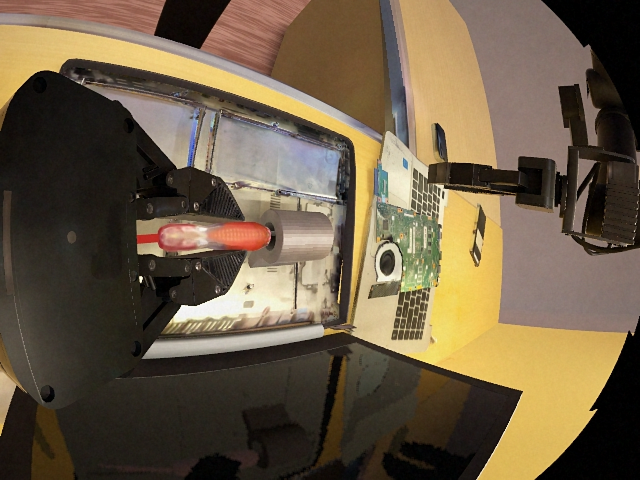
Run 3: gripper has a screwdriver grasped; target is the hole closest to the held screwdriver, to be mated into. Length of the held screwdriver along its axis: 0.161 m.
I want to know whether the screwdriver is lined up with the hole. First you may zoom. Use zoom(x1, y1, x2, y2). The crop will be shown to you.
zoom(170, 180, 310, 320)
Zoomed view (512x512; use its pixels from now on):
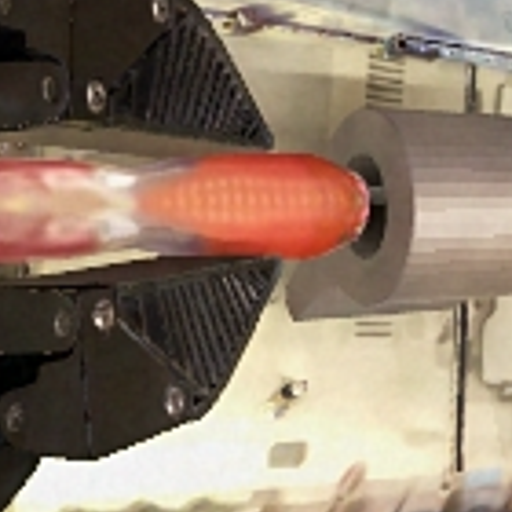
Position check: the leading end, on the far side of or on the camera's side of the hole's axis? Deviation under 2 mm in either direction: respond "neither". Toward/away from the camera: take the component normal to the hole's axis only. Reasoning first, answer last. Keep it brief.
Leading end at x=357, y=203, hole at x=361, y=206
Gap along the axis ≈ 5.5 mm
Pushed straight in, it lands at x=378, y=203
Its miss has a component of 17.0 px towards the camera
Scale that way ≈ 2.13 px/mm
Offset = 17.0 / 2.13 = 8.0 mm
Answer: camera's side
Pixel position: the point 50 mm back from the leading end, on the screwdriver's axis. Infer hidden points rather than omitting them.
x=145, y=208
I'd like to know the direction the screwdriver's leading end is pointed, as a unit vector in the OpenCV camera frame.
[0.77, -0.03, 0.64]
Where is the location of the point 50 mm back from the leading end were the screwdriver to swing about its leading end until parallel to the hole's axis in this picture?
x=145, y=205
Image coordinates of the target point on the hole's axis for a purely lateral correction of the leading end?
x=341, y=206
